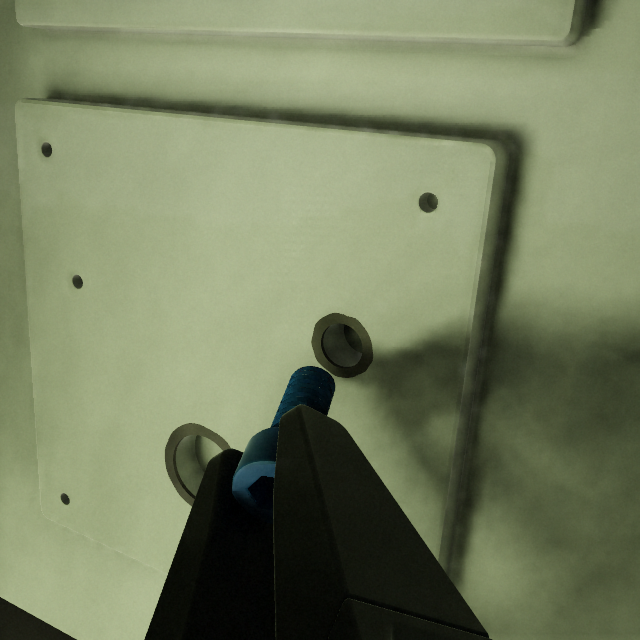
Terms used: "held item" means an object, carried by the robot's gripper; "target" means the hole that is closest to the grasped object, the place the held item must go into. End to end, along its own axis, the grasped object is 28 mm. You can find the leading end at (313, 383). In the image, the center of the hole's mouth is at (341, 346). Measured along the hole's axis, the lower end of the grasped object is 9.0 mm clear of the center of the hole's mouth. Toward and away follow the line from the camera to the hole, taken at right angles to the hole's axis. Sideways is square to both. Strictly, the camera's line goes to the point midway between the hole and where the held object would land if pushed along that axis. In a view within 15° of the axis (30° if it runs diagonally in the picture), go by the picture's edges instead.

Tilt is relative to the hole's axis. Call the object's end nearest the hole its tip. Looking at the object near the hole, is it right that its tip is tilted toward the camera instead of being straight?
No

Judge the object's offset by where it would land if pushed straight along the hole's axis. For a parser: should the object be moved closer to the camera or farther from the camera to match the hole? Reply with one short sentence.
It should be moved closer to the camera.

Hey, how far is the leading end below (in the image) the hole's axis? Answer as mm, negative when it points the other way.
3

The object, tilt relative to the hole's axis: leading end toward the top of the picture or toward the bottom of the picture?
up

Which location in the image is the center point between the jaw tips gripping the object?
(273, 444)

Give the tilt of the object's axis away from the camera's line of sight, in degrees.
37.7°

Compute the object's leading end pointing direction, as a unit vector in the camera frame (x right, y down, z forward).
[0.20, -0.50, 0.84]

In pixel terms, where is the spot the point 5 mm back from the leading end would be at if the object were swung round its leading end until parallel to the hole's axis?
(299, 392)

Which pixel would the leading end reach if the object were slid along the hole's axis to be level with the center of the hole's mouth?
(335, 368)
